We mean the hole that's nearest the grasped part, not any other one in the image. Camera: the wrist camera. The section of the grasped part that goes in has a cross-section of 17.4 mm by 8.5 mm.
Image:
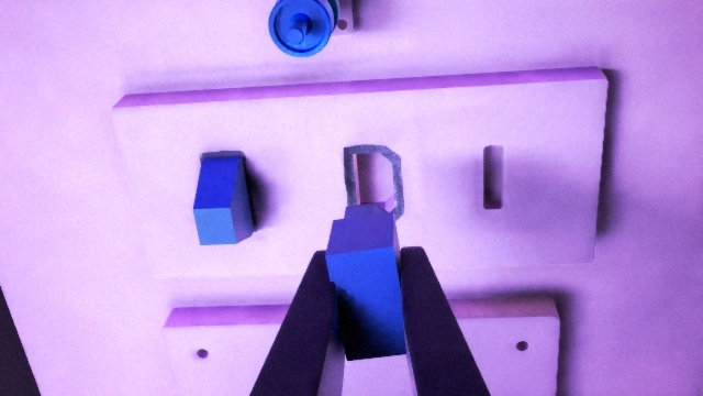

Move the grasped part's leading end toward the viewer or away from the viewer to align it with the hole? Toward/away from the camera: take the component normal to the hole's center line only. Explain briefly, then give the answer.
Leading end at (373, 243), hole at (374, 187)
Gap along the axis ≈ 34.3 mm
Pushed straight in, it lands at (379, 169)
Its miss has a component of 17.8 px toward the viewer
Scale that way ≈ 3.66 px/mm
Offset = 17.8 / 3.66 = 4.9 mm
=> Away

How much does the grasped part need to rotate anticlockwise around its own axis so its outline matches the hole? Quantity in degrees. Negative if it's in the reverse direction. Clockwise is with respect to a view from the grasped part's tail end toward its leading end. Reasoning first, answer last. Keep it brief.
Across its leading end, its midline runs from (353, 246) to (394, 240)
Matched to the hole, that would run from (353, 244) to (395, 242)
So it's rolled about 5° anticlockwise
=> -5

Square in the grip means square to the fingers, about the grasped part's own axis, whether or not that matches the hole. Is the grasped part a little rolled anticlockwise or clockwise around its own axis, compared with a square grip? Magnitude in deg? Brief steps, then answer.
Across its leading end, its midline runs from (353, 246) to (394, 240)
Square in the fingers, that would run from (353, 244) to (395, 242)
So it's rolled about 5° anticlockwise
=> Anticlockwise, 5°

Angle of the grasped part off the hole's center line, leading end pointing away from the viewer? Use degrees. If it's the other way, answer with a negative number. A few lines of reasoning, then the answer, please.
Leading end at (373, 243)
20 mm back along its center line: (370, 290)
If it were straight, that would be at (369, 302)
The difference has a component of 11.0 px toward the viewer
At about 4.64 px/mm, that's 11.0 / 4.64 = 2.4 mm
Its tail end leans asin(2.4 / 20) = 7° that way, so its leading end points away from the viewer
=> 7

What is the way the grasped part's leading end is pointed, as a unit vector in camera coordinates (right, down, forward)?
[0.06, -0.36, 0.93]

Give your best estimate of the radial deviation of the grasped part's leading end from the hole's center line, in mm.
4.9 mm
